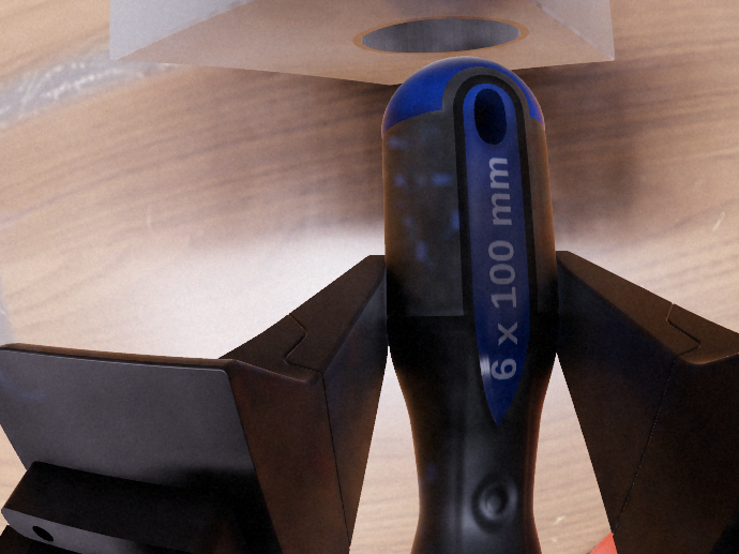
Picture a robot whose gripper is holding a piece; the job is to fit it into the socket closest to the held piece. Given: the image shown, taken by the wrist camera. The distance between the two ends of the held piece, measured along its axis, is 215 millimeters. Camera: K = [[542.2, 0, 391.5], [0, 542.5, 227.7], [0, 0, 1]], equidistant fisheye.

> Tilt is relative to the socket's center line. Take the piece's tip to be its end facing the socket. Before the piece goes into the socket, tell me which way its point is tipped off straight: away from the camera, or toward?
Away
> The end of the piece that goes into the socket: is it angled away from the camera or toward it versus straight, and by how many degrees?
Away from the camera, 18°
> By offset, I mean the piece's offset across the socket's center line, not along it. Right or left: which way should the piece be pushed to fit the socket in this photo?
It should be pushed to the left.
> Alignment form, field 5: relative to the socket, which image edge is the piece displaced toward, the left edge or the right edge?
Right edge
